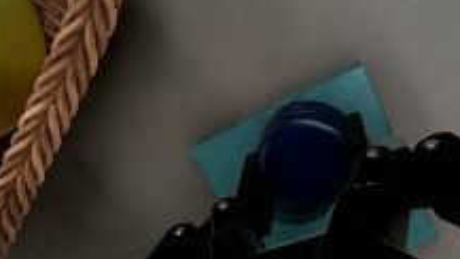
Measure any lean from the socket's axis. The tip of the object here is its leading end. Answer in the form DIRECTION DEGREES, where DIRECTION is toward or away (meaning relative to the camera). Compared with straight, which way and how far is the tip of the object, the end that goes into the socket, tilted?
toward 11
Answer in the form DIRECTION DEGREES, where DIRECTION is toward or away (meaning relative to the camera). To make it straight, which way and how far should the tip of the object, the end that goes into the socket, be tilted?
away 11
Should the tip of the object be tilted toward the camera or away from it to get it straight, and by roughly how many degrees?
Away from the camera, 11°
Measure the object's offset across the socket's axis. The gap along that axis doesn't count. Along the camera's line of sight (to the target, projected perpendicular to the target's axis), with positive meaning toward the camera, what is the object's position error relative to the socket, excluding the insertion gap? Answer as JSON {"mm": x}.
{"mm": 23.6}
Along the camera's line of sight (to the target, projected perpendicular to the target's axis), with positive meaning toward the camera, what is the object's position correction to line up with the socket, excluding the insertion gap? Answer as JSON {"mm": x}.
{"mm": -23.6}
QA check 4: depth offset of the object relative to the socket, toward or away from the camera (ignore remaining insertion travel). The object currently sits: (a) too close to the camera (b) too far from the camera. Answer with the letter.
a
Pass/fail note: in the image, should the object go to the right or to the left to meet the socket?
To the left
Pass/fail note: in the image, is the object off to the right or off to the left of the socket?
Off to the right
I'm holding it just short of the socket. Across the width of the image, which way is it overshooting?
To the right.
